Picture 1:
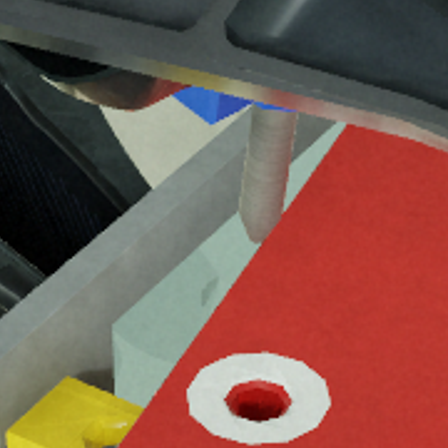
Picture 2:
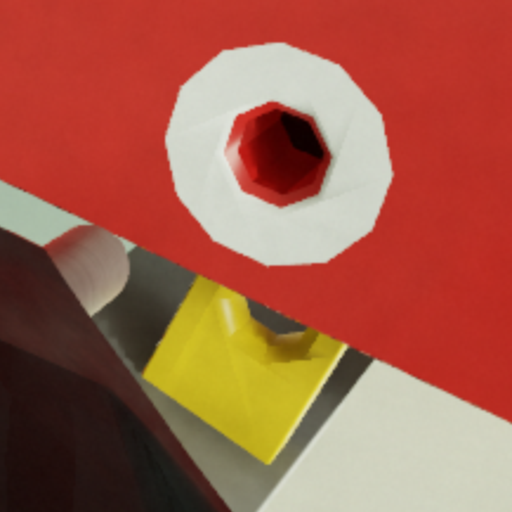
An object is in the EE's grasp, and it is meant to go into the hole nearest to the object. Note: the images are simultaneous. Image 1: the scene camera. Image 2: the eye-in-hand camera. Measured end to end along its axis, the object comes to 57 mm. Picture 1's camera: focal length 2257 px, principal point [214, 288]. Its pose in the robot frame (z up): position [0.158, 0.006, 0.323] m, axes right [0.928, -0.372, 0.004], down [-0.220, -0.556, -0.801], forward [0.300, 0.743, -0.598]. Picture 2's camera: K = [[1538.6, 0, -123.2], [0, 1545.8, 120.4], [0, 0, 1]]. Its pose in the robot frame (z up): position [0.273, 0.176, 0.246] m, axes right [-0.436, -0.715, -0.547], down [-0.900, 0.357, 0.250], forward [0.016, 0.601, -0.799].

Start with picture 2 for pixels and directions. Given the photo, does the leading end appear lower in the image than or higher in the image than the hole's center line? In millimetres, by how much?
1 mm lower

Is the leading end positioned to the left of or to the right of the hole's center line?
Left

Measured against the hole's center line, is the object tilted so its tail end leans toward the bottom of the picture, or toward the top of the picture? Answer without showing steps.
Up

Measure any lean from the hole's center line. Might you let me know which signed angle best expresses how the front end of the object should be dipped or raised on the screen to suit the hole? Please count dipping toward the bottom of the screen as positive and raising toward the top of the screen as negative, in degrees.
-6°

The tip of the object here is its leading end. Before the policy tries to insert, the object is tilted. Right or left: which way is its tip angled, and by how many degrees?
Left, 6 degrees

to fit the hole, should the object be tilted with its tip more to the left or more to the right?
right

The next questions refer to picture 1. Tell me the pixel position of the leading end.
[256, 239]

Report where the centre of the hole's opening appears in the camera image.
[258, 397]

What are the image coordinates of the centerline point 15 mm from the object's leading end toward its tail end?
[268, 156]

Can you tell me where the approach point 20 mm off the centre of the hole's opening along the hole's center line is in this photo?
[260, 284]

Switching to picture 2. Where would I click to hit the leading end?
[112, 248]

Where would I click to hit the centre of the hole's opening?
[274, 156]

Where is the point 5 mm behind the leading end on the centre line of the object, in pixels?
[90, 263]

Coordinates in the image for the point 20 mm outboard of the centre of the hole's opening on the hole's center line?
[187, 225]

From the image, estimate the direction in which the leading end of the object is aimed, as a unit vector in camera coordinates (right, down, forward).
[0.46, -0.16, 0.87]

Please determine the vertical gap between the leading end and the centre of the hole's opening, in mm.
25

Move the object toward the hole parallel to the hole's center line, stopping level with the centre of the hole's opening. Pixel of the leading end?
[227, 162]

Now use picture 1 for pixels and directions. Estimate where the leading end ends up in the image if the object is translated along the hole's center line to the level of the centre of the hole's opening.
[253, 378]

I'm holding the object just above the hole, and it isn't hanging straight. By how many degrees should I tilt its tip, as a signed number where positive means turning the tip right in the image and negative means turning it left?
5°

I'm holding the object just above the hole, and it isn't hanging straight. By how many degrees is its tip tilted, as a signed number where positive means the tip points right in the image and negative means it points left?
-5°
